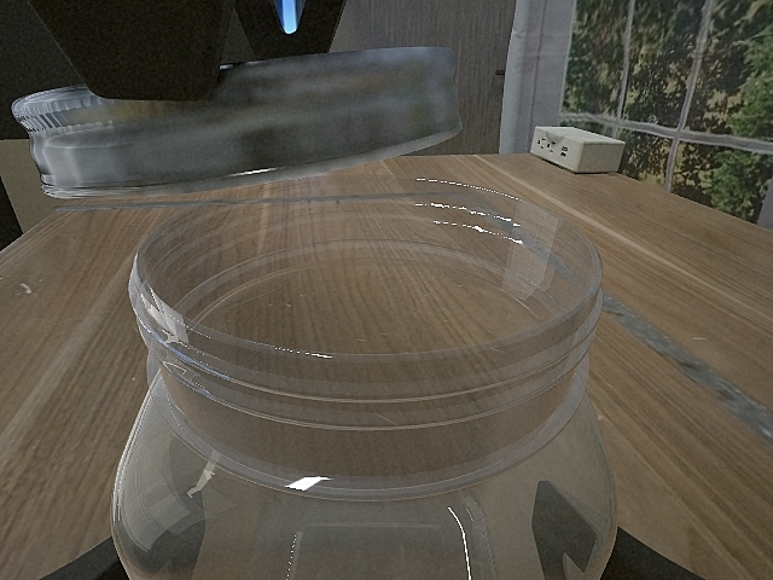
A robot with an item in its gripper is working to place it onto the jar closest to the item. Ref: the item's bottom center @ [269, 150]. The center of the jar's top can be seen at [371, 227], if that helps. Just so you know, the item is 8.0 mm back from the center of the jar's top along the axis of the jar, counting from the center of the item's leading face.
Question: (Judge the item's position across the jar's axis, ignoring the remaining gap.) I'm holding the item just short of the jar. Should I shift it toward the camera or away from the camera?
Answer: I should shift it toward the camera.

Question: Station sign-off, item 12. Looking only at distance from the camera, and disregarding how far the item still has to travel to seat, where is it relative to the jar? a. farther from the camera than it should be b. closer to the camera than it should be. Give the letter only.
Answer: a

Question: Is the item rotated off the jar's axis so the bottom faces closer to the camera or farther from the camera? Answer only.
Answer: closer

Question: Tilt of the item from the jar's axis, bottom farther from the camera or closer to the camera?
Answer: closer

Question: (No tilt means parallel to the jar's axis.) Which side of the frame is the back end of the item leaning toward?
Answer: Left

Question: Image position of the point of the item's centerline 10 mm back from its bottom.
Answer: [259, 103]

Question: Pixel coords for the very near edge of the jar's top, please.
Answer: [418, 359]

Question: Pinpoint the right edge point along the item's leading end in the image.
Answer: [453, 124]

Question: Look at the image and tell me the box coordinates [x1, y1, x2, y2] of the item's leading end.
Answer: [43, 122, 462, 201]

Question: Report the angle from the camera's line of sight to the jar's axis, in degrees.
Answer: 69.3

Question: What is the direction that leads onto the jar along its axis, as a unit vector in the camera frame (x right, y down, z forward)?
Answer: [-0.02, 0.88, 0.48]

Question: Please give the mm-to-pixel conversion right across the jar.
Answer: 5.4

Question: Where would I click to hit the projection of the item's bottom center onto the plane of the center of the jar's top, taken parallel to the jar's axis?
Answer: [273, 185]
